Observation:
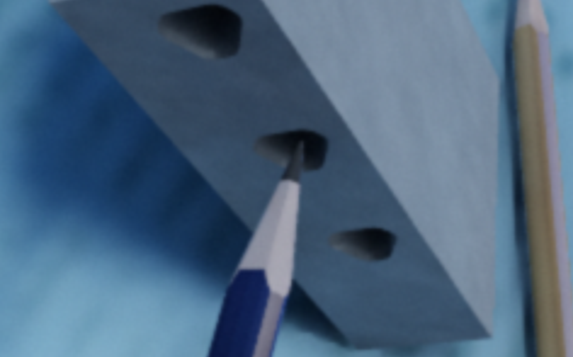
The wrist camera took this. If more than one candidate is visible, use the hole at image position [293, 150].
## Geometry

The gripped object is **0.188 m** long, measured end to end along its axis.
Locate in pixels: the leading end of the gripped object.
[301, 141]
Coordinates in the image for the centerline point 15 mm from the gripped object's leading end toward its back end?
[270, 254]
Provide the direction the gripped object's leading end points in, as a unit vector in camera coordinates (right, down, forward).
[0.25, -0.88, 0.40]
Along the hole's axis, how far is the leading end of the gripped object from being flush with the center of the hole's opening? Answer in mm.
4 mm
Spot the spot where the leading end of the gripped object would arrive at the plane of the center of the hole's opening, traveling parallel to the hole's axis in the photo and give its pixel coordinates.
[304, 110]
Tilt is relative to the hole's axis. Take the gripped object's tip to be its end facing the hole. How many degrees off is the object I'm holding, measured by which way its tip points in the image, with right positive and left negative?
8°
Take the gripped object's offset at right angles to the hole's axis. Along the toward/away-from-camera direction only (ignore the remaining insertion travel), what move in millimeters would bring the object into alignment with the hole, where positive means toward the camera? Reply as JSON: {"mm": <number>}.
{"mm": -9}
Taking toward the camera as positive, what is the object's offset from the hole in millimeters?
9 mm
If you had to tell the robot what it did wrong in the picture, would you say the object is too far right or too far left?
I'd say it's too far right.
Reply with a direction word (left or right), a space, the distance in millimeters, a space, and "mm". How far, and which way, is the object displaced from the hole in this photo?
right 1 mm
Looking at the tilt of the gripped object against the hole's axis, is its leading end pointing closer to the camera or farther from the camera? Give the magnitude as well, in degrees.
1° closer
